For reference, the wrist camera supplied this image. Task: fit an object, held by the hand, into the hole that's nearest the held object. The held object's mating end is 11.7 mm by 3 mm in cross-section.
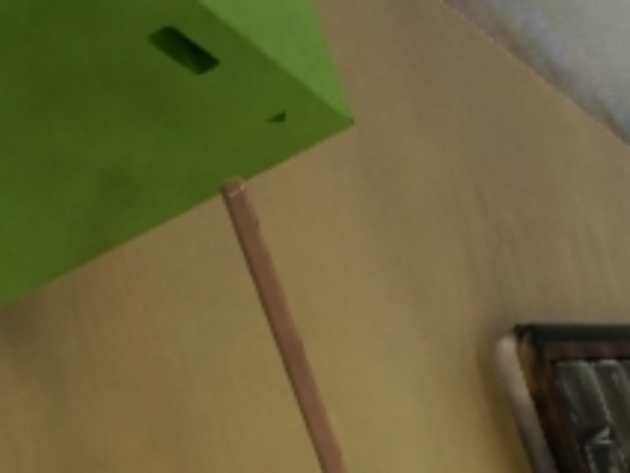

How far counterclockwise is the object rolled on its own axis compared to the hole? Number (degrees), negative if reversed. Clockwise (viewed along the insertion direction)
-22
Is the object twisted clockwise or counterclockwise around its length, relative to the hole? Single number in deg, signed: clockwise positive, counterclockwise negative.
22
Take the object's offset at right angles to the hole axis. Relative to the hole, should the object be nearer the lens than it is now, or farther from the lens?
Nearer
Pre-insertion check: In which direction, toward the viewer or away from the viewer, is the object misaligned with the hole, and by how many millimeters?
Away from the viewer, 3 mm
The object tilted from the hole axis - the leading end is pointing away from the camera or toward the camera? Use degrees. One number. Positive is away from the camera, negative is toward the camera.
-1
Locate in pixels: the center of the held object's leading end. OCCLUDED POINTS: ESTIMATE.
[233, 190]
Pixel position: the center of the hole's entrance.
[184, 51]
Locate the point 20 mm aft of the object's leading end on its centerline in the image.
[292, 352]
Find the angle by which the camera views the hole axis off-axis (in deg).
63°
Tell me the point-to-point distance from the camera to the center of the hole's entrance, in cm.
18.4 cm
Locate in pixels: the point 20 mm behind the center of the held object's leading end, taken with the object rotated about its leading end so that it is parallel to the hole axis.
[292, 352]
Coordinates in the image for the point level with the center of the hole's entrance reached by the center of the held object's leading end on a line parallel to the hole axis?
[188, 65]
